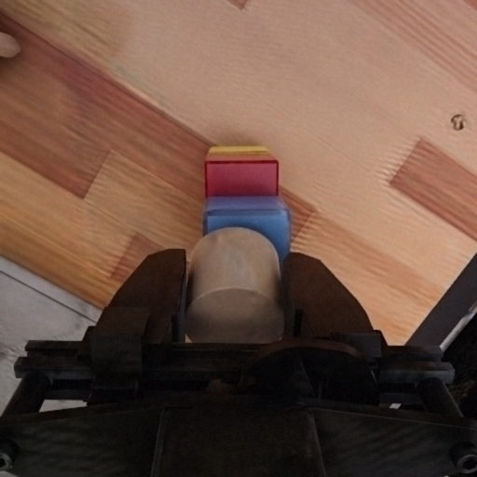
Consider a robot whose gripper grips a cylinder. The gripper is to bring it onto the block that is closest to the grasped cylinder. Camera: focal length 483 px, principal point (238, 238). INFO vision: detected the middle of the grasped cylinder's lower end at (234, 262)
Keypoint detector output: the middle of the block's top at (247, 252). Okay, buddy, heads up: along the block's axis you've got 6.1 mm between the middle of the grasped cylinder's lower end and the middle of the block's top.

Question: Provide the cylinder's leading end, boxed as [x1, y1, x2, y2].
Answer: [190, 226, 278, 294]

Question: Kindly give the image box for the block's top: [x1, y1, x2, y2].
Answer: [202, 210, 291, 292]

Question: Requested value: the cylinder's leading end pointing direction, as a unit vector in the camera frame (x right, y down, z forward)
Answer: [-0.01, -0.59, 0.81]

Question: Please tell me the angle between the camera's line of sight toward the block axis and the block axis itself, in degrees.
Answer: 17°

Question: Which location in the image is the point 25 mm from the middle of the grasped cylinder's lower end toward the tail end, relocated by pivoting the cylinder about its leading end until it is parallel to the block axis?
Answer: (236, 288)

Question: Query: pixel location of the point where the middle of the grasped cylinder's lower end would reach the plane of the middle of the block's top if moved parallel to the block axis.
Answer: (233, 256)

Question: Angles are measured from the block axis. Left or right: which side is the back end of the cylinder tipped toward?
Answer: Left

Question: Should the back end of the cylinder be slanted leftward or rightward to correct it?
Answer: It should be slanted rightward.

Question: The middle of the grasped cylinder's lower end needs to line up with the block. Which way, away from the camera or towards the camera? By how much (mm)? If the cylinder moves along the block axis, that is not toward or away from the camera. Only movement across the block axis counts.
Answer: towards, 1.1 mm

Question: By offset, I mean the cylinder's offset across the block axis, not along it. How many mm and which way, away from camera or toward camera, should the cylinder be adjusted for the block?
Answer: 1.1 mm toward the camera.

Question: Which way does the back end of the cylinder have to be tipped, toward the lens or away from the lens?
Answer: Toward the lens

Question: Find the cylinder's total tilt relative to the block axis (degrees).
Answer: 21°
